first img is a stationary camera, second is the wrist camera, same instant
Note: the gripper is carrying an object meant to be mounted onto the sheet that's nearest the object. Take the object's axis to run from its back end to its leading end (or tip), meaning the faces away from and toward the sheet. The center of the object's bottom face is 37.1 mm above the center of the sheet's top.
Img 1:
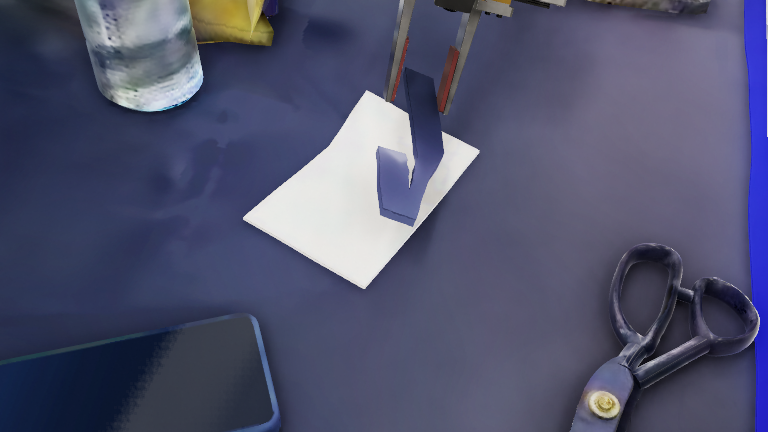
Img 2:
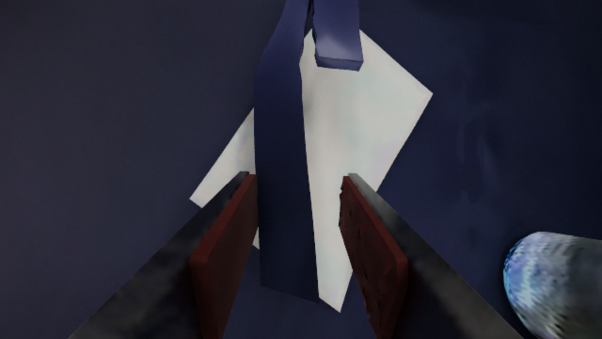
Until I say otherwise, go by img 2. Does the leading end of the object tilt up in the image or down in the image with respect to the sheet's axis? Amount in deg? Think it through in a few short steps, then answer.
Leading end at (302, 105)
10 mm back along its center line: (302, 93)
If it were straight, that would be at (308, 94)
The difference has a component of 0.2 px up in the image
At about 2.52 px/mm, that's 0.2 / 2.52 = 0.1 mm
Its back end leans asin(0.1 / 10) = 1° that way, so its leading end points down in the image
So: 1° down

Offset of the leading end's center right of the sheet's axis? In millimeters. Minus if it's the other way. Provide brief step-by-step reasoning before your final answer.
Leading end at (302, 105), sheet at (333, 144)
Gap along the axis ≈ 37.1 mm
Pushed straight on, it lands at (288, 130)
Its miss has a component of 44.7 px left
Scale that way ≈ 1.55 px/mm
Offset = 44.7 / 1.55 = 28.8 mm
So: -28.8

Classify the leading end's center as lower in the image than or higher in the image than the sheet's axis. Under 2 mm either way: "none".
Higher

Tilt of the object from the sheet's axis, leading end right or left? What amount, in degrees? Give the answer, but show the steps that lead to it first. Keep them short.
Leading end at (302, 105)
10 mm back along its center line: (302, 93)
If it were straight, that would be at (308, 94)
The difference has a component of 5.7 px left
At about 2.57 px/mm, that's 5.7 / 2.57 = 2.2 mm
Its back end leans asin(2.2 / 10) = 13° that way, so its leading end points right
So: 13° right
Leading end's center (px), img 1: (412, 145)
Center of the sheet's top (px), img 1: (367, 177)
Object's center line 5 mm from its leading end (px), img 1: (414, 139)
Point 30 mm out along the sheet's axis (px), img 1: (368, 144)
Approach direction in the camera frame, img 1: [-0.05, 0.70, 0.71]
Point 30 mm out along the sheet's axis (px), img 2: (356, 131)
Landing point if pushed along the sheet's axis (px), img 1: (408, 186)

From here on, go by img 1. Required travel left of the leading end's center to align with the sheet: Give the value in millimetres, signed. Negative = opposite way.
29.1
